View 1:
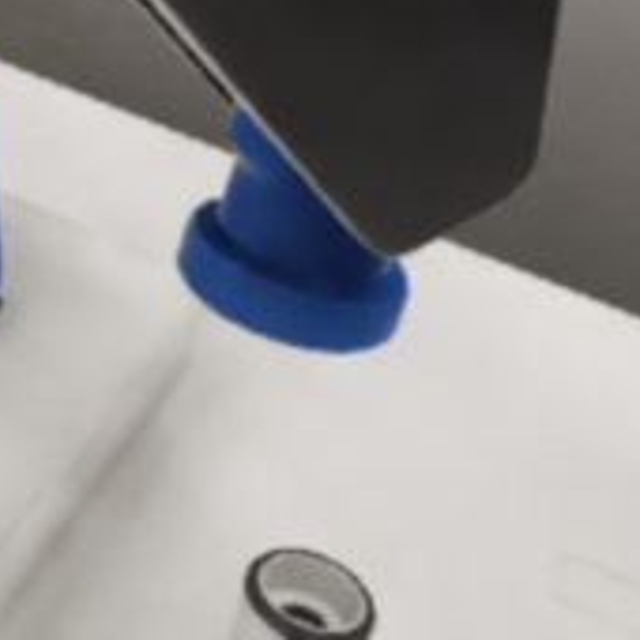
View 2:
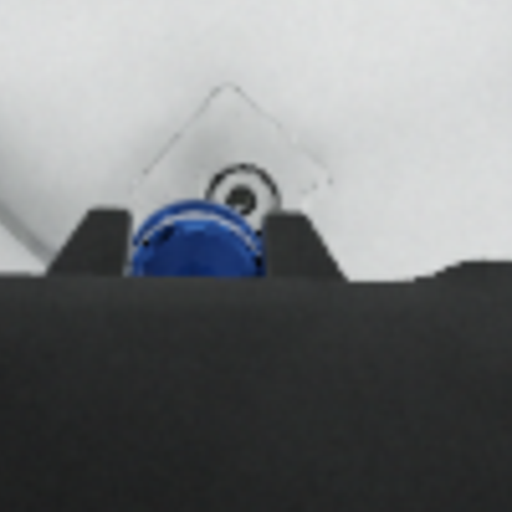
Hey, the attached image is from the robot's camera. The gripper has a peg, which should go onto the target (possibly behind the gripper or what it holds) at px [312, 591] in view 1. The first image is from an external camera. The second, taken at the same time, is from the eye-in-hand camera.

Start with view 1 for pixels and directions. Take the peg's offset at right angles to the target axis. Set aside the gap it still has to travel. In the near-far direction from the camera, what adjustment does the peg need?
Move it nearer the camera.
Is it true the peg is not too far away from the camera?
No
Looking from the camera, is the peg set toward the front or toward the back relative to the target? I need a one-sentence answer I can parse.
It is set toward the back.
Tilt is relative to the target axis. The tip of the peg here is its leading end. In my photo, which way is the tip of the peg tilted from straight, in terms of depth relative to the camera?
Toward the camera
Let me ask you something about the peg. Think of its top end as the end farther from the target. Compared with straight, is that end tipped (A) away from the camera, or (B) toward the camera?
A
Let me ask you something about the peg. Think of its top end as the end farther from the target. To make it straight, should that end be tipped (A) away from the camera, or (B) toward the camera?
B
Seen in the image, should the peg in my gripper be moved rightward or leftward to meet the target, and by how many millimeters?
Rightward, 7.3 mm
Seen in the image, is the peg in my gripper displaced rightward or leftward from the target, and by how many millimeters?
Leftward, 7.3 mm
